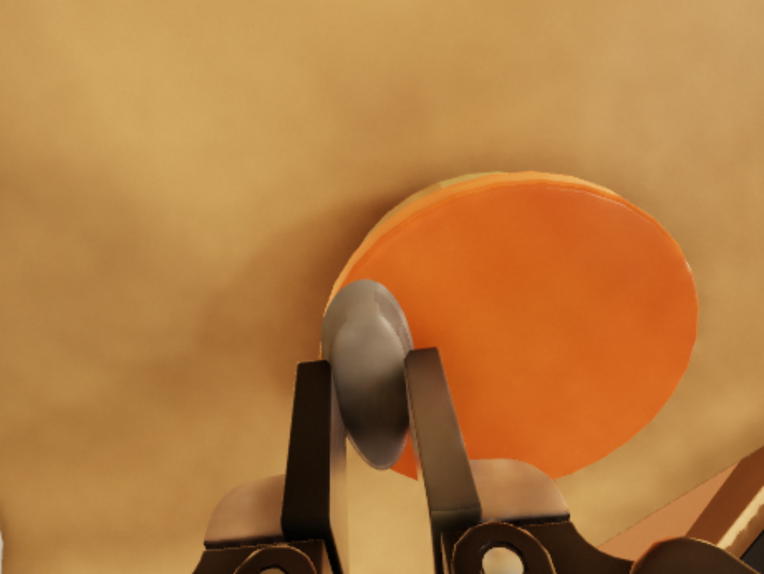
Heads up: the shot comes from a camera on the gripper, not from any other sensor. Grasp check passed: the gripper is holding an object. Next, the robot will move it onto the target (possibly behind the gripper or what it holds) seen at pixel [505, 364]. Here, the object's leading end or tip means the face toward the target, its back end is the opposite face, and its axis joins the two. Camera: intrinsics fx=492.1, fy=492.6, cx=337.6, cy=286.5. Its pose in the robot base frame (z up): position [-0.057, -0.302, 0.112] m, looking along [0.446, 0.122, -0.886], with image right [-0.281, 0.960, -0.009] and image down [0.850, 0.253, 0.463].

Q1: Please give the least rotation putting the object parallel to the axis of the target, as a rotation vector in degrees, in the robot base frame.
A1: [0, -1, 0]

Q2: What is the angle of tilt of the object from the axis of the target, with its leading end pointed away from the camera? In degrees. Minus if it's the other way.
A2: 0

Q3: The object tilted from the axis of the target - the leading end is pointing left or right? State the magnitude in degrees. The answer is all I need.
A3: 0°

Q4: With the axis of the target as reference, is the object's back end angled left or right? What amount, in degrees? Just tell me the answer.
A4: 0°

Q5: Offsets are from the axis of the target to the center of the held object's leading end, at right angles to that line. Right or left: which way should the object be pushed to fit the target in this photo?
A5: It should be pushed to the right.

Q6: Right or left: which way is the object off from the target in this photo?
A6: It's off to the left.

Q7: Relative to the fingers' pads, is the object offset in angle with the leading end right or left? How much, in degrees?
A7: 0°

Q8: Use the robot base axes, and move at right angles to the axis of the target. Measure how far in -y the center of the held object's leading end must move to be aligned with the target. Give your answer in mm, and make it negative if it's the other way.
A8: -25.6

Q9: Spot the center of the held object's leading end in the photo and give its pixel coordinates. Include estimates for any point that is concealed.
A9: [372, 385]

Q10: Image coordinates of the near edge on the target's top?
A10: [470, 191]

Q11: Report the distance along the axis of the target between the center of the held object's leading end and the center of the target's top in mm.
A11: 2.3 mm

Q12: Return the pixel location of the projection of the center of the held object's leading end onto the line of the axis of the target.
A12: [508, 371]

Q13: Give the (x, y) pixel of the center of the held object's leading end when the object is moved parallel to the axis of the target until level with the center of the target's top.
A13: [372, 379]

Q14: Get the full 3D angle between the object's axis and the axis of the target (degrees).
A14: 1
